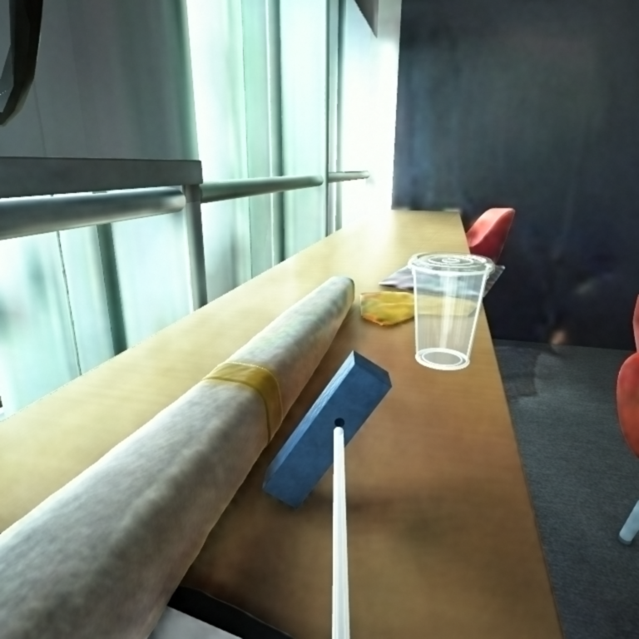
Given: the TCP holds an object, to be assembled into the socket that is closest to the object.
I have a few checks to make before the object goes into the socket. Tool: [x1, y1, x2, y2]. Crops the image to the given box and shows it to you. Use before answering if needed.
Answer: [310, 390, 410, 490]
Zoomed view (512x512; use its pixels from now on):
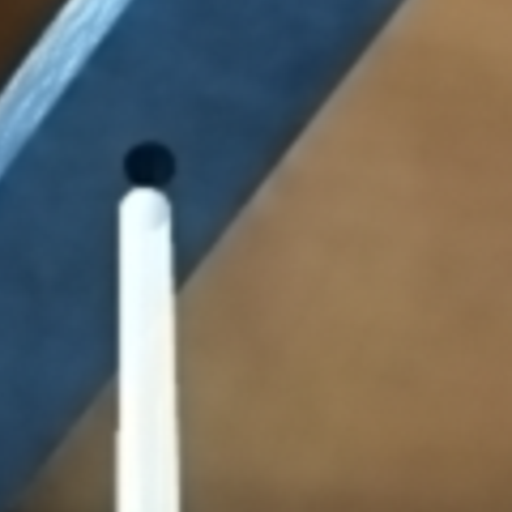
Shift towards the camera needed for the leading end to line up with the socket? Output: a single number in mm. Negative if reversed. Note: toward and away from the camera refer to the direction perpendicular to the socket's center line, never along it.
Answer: -2
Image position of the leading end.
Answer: (145, 210)
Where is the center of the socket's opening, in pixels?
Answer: (149, 165)
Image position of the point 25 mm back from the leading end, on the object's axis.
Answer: (146, 327)
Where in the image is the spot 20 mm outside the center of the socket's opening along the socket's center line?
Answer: (152, 251)
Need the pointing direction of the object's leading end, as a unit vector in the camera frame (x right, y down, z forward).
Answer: [0.03, -0.29, 0.96]
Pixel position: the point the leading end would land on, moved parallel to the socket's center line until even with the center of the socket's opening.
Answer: (143, 149)
